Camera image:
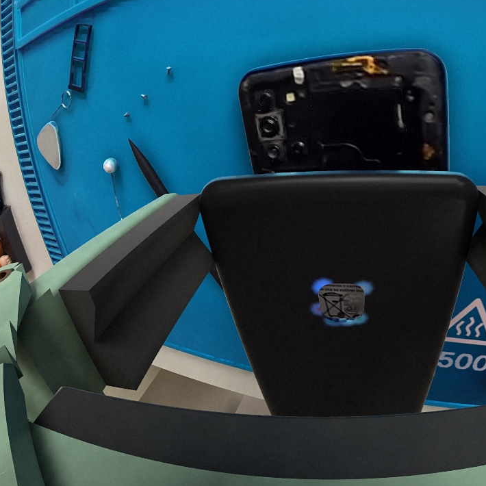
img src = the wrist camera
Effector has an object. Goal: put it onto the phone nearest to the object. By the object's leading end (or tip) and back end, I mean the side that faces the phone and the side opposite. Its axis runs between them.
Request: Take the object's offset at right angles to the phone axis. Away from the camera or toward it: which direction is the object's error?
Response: Away from the camera.
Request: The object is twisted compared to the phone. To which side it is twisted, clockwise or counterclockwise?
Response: Clockwise
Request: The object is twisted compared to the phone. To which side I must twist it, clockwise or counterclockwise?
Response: Counterclockwise
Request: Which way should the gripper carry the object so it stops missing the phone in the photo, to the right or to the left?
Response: It should carry it to the left.
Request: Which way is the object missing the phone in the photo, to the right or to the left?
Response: It's missing it to the right.
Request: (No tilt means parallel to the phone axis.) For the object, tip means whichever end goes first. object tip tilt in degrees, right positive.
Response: -13
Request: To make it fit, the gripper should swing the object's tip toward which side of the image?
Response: Right
